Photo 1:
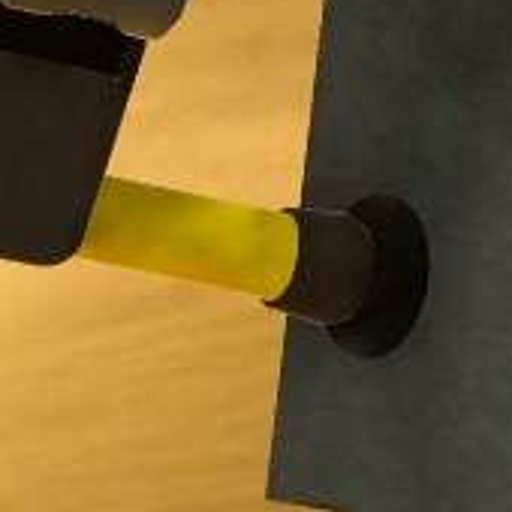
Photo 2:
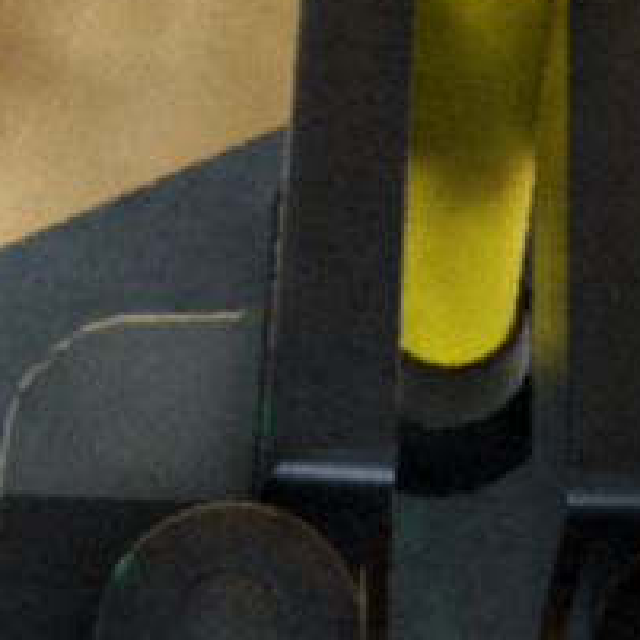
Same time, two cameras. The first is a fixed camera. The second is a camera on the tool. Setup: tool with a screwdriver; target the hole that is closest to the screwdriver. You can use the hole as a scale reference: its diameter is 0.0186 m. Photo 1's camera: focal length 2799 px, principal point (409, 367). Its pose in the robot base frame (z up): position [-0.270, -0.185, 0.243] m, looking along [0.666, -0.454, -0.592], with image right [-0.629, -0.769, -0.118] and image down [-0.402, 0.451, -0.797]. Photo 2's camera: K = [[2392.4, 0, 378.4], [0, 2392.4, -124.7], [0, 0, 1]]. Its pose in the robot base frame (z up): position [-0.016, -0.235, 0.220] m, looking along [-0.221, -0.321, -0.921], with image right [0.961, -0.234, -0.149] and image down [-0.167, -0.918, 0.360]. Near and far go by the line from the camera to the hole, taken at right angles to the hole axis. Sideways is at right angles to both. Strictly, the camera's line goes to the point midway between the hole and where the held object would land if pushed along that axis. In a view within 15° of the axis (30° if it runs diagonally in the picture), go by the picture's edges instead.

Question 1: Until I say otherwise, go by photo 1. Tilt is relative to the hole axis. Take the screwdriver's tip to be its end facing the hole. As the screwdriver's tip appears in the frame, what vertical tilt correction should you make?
Tip tilted up
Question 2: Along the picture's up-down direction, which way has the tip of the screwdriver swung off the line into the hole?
Downward
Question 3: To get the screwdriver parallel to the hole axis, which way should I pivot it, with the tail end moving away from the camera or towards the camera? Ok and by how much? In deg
towards, 14°
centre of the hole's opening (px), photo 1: (372, 276)
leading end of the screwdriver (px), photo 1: (350, 272)
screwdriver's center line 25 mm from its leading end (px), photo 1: (143, 228)
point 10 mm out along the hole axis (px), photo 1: (303, 265)
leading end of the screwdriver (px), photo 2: (441, 358)
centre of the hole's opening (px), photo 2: (443, 376)
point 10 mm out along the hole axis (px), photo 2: (416, 319)
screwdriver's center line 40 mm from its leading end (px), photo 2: (473, 66)
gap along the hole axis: 3 mm
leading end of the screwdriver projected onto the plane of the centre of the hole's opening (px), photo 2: (449, 374)
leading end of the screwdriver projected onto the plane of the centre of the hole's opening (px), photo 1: (370, 275)
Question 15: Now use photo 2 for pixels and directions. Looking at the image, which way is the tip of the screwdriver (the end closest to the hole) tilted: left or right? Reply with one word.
left
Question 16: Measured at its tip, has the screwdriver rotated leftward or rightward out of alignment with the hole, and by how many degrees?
Leftward, 13°
